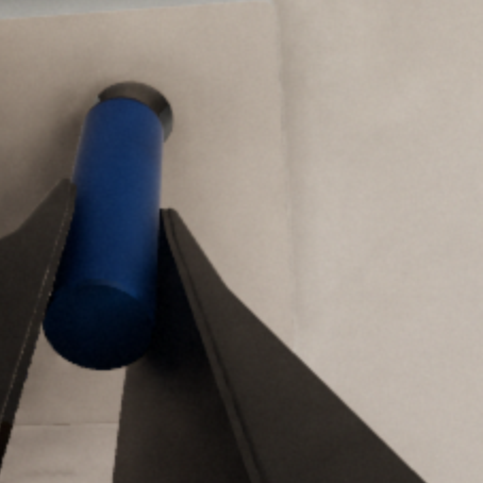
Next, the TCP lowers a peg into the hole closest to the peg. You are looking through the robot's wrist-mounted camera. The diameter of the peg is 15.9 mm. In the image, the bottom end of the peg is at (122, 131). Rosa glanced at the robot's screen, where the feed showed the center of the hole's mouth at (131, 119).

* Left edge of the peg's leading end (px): (81, 126)
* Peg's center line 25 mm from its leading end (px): (112, 213)
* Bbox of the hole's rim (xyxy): [89, 82, 172, 156]
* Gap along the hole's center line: 11.3 mm
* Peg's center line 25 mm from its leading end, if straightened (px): (113, 211)
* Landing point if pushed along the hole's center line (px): (126, 102)
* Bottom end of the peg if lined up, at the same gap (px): (128, 149)
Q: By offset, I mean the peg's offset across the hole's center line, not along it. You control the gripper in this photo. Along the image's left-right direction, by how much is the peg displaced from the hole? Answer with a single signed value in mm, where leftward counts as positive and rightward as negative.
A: +1.4 mm
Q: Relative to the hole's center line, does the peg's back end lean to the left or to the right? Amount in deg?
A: 0.2° left
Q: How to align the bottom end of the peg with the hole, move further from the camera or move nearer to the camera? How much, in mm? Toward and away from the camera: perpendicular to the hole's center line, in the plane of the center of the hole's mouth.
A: 3.9 mm further
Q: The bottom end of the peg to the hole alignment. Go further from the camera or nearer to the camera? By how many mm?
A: 3.9 mm further
